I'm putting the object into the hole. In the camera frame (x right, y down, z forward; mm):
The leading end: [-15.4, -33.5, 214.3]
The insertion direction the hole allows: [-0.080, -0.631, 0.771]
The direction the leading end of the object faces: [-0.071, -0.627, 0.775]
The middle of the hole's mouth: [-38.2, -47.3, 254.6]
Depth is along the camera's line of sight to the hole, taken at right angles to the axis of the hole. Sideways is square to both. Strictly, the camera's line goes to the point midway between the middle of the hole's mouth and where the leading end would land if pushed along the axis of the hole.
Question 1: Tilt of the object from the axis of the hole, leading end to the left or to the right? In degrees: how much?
right, 1°
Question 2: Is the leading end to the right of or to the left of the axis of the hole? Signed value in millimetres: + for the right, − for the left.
+18.2
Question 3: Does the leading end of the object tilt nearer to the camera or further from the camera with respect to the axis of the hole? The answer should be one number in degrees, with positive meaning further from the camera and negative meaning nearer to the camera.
0
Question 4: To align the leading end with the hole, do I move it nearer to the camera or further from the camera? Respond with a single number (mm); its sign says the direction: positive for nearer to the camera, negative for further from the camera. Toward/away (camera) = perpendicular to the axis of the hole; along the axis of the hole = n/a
-16.5
